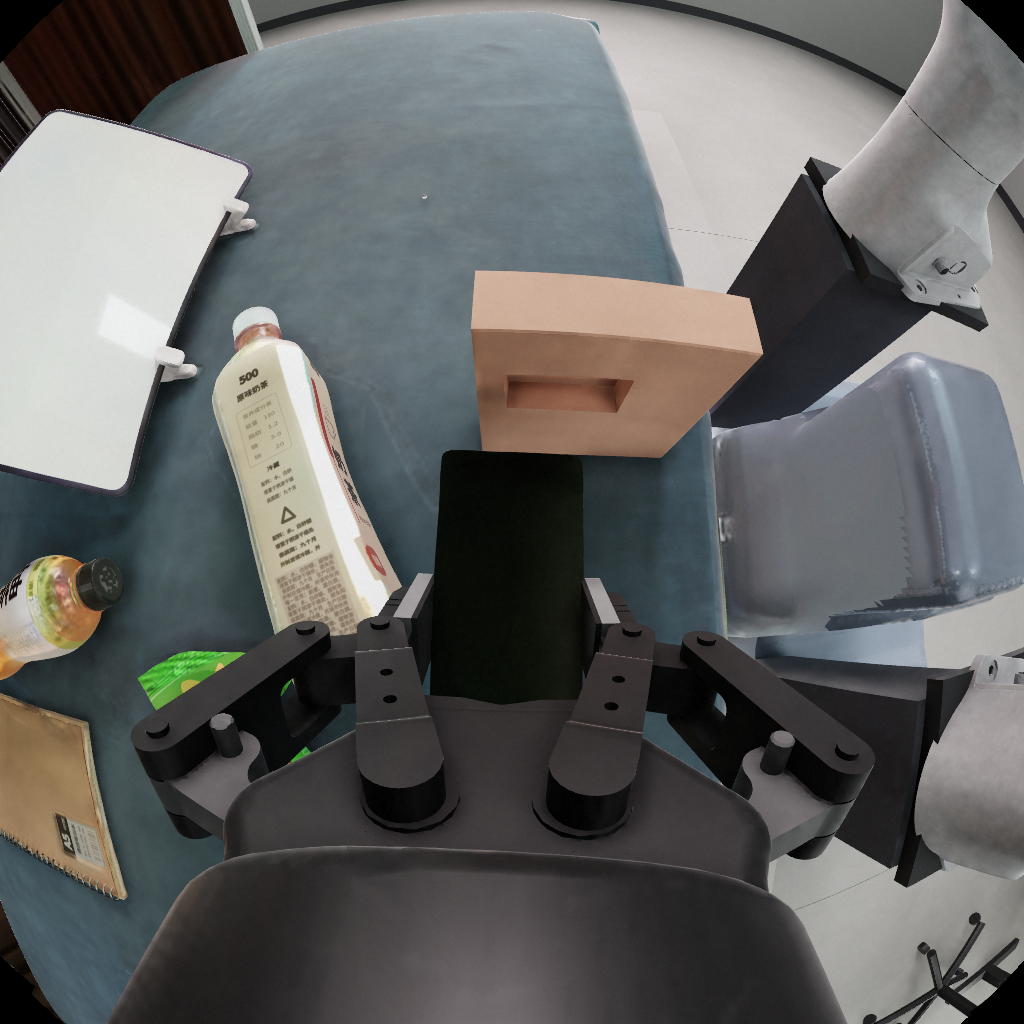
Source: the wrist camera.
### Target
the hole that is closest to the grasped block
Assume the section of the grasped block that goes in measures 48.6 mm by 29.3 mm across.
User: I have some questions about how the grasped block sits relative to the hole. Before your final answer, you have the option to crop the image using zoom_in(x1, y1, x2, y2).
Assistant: zoom_in(290, 170, 890, 770)
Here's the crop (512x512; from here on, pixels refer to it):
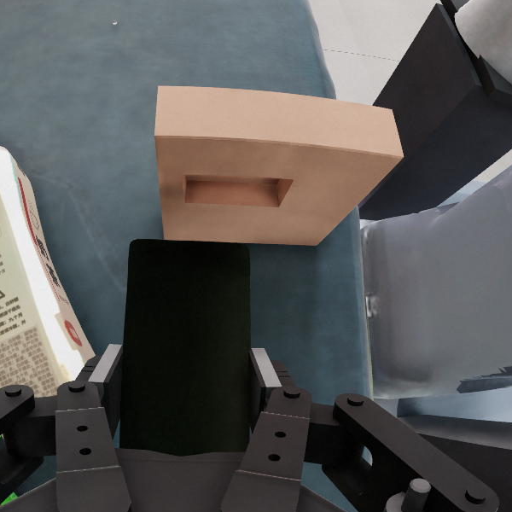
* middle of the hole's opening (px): (234, 191)
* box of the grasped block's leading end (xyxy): [132, 237, 246, 264]
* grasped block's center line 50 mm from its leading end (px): (184, 369)
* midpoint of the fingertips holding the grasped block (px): (186, 374)
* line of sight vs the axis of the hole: 63.6 degrees
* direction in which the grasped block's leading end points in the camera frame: [0.03, -0.97, 0.25]
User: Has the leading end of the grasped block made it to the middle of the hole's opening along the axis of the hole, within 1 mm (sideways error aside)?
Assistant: no
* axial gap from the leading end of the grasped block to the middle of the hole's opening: 33 mm
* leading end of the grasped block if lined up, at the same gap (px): (236, 257)
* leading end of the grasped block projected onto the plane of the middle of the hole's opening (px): (189, 184)
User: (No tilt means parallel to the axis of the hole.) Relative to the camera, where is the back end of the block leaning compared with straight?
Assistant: Toward the camera
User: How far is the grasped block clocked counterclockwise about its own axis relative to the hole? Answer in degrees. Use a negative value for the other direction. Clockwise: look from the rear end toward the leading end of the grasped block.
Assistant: -2.9
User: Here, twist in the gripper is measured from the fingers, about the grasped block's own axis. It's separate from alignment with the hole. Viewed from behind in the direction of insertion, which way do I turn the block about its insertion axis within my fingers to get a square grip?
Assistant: Anticlockwise
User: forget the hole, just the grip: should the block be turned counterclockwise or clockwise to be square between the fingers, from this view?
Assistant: counterclockwise
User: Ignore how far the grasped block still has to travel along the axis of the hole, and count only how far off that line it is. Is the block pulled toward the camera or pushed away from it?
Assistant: pulled
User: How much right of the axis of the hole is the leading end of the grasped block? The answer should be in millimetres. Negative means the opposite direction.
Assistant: -21
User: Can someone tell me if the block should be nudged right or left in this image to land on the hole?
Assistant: It should be nudged right.
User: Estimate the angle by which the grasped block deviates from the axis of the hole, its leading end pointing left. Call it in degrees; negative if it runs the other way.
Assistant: -0.5
